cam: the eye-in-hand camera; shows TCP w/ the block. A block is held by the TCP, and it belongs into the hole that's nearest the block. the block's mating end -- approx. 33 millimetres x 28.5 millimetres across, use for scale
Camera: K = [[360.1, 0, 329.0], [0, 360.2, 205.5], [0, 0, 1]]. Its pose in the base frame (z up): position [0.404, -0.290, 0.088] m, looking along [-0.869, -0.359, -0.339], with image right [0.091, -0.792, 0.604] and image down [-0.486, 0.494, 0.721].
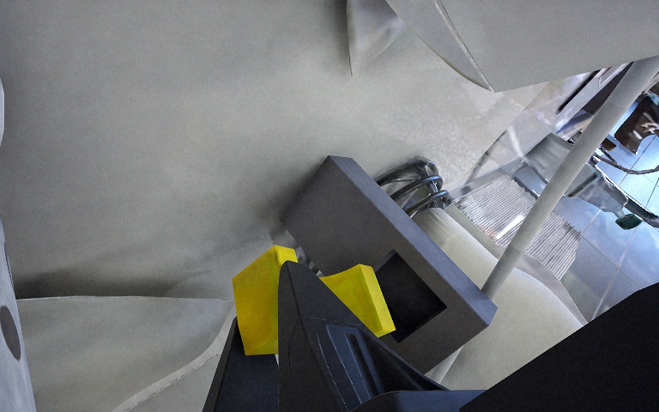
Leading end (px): [361, 308]
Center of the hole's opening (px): [396, 296]
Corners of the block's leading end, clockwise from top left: [331, 291], [371, 265], [396, 329], [350, 353]
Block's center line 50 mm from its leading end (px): [282, 302]
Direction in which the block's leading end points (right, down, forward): [0.68, 0.25, 0.69]
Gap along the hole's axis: 14.1 mm
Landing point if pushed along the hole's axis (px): [373, 300]
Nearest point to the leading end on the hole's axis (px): [384, 304]
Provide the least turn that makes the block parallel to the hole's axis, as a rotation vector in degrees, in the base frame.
[16, -14, 4]
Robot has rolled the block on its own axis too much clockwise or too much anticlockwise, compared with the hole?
clockwise
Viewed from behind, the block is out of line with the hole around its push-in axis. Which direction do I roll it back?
Counterclockwise
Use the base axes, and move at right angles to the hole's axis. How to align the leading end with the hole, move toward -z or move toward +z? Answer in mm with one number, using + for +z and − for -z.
+6.0
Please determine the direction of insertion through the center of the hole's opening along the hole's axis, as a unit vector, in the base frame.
[-0.65, -0.76, 0.00]
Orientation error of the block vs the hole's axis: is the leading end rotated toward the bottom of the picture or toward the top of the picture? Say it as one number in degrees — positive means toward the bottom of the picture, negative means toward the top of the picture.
+17
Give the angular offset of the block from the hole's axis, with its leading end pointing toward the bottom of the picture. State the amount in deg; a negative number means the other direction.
+17
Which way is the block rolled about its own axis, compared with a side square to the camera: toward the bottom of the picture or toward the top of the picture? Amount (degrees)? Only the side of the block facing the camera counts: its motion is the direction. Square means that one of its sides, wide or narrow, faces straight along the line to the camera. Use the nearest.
Up, 28 deg
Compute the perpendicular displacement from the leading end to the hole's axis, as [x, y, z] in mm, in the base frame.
[8.8, -7.6, 6.0]
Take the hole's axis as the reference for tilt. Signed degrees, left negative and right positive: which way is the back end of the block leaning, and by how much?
-12°
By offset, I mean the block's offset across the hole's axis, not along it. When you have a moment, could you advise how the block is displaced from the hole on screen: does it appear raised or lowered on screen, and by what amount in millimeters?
Lowered, 4.2 mm
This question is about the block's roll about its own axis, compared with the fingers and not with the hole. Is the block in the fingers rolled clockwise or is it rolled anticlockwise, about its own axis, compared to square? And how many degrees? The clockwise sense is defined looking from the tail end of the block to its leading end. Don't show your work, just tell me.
Clockwise, 10 deg
